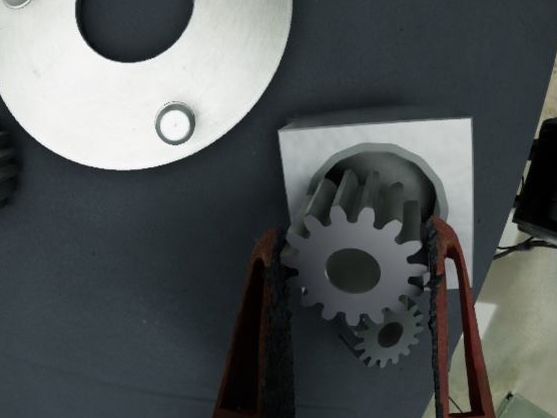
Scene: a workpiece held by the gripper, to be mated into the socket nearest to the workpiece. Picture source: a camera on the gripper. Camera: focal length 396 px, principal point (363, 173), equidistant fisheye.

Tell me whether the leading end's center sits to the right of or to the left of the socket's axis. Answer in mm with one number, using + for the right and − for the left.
-3.9

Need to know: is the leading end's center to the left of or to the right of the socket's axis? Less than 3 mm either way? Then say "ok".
Left

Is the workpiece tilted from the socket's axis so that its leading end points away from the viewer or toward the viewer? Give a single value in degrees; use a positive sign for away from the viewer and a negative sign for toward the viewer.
-7

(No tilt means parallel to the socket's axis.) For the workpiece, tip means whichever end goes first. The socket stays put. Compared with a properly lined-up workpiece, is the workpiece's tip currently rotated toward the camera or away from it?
The tip is rotated 7° toward the camera.

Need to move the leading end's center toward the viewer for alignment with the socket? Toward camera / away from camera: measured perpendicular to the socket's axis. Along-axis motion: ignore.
Yes

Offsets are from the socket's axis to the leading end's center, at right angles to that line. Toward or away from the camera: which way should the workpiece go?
Toward the camera

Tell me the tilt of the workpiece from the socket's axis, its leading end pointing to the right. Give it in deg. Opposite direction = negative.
0
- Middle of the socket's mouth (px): (375, 214)
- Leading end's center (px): (361, 228)
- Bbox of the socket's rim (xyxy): [312, 151, 439, 269]
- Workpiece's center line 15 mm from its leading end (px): (356, 252)
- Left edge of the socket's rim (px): (312, 202)
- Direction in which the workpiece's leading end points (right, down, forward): [0.10, -0.36, 0.93]
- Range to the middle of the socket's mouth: 13.5 cm
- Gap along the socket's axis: 4.2 mm
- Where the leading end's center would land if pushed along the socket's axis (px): (362, 223)
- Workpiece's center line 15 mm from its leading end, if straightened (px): (357, 247)
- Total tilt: 7°
